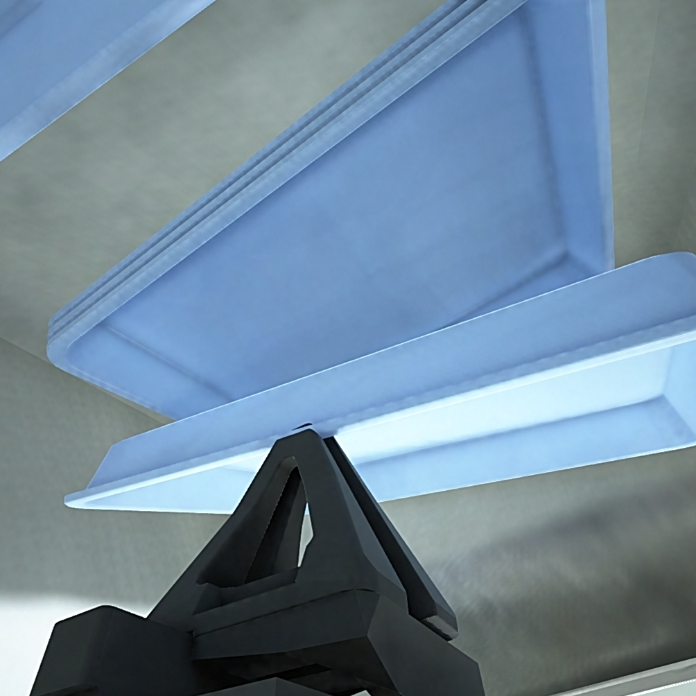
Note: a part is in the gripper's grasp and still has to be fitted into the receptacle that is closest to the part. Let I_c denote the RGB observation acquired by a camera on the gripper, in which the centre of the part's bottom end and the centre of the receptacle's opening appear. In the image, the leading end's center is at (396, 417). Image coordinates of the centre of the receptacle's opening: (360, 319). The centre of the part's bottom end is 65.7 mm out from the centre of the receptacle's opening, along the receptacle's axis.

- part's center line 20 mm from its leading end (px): (401, 453)
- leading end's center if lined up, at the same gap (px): (391, 410)
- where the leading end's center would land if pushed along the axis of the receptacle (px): (365, 327)
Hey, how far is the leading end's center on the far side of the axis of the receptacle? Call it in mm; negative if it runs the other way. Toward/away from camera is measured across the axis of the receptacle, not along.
8.4
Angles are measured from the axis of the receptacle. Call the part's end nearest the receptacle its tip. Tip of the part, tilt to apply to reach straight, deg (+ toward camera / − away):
-12°
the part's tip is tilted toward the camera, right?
yes
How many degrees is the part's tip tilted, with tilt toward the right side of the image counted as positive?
10°
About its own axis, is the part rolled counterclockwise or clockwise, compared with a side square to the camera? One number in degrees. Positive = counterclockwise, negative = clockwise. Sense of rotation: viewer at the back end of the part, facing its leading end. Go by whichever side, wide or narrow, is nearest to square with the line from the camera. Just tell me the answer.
23
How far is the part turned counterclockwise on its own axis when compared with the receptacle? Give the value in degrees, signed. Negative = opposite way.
4
